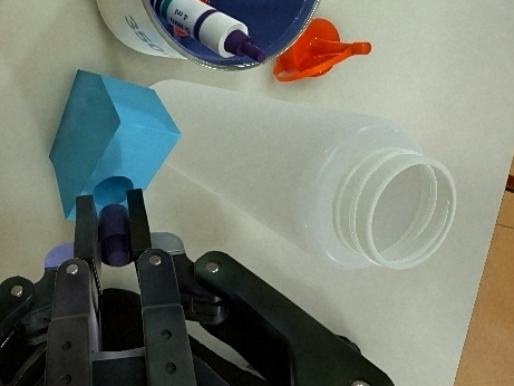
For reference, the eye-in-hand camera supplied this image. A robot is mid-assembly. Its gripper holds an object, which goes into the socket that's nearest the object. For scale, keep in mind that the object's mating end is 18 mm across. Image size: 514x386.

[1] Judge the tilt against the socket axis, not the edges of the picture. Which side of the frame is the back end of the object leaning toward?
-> Left
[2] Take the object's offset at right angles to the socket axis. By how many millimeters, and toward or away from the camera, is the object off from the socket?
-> 1.8 mm away from the camera.
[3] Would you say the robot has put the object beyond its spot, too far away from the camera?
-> Yes
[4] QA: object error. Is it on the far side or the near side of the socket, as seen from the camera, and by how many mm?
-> Far side, 1.8 mm
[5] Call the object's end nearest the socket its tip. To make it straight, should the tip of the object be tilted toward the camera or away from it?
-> The tip should be tilted 16° toward the camera.
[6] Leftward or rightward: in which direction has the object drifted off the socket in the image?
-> Leftward
